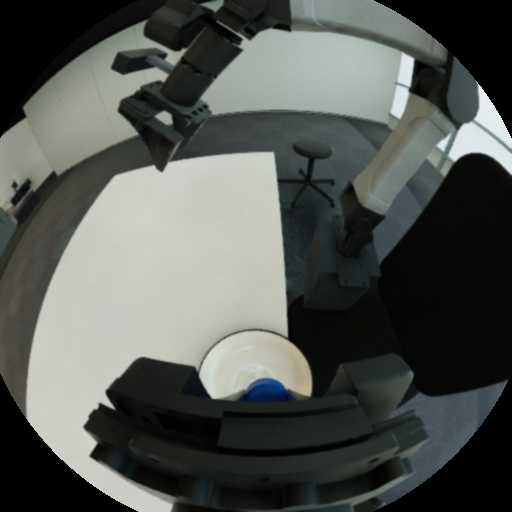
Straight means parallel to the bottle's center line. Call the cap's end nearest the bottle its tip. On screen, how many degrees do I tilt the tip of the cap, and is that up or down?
15°, down

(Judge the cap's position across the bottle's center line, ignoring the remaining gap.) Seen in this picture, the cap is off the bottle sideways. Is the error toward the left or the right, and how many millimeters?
Toward the right, 17.1 mm
